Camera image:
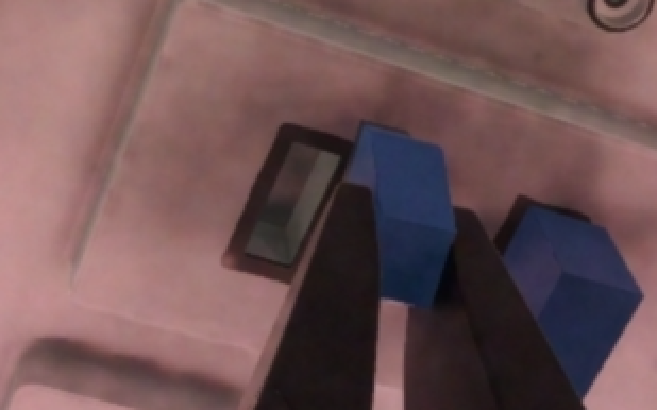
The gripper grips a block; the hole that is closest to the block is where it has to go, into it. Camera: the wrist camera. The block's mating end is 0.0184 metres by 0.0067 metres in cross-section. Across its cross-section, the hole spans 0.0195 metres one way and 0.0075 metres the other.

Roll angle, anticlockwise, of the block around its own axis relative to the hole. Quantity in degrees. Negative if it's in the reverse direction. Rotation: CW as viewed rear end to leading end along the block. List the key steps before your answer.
Across its leading end, its midline runs from [341, 183] to [388, 194]
Matched to the hole, that would run from [341, 182] to [387, 196]
So it's rolled about 5° anticlockwise
So: 5
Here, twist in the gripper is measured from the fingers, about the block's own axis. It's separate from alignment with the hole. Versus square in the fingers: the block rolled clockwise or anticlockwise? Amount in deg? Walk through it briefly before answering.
Across its leading end, its midline runs from [341, 183] to [388, 194]
Square in the fingers, that would run from [341, 184] to [388, 194]
So it's rolled about 1° clockwise
So: Clockwise, 1°
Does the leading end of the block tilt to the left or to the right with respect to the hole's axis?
Left
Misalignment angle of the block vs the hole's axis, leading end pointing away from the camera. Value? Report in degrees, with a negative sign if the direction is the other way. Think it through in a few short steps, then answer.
If it were straight, the block would be seen about 32° from end-on
It's seen about 22° from end-on
Its rear end leans 32 - 22 = 10° nearer to the camera, so its leading end points further from the camera
So: 10
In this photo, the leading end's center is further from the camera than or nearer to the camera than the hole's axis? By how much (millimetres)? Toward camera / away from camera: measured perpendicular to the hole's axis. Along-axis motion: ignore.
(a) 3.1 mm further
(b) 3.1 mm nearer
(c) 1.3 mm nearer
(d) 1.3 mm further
b
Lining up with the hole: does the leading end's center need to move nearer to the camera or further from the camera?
Further
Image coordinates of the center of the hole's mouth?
[292, 206]
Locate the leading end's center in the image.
[364, 189]
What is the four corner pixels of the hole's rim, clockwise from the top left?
[292, 140], [344, 156], [291, 269], [241, 255]
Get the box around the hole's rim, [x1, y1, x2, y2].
[241, 140, 344, 269]
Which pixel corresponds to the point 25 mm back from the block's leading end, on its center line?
[405, 260]
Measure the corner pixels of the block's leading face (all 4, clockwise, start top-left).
[360, 119], [407, 130], [368, 257], [322, 246]
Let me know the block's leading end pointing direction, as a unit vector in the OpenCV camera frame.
[-0.11, -0.24, 0.96]
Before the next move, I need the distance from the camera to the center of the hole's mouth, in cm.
17.7 cm
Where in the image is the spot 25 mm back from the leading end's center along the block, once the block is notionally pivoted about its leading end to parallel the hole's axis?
[392, 299]
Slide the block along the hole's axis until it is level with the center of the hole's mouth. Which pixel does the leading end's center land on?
[360, 173]
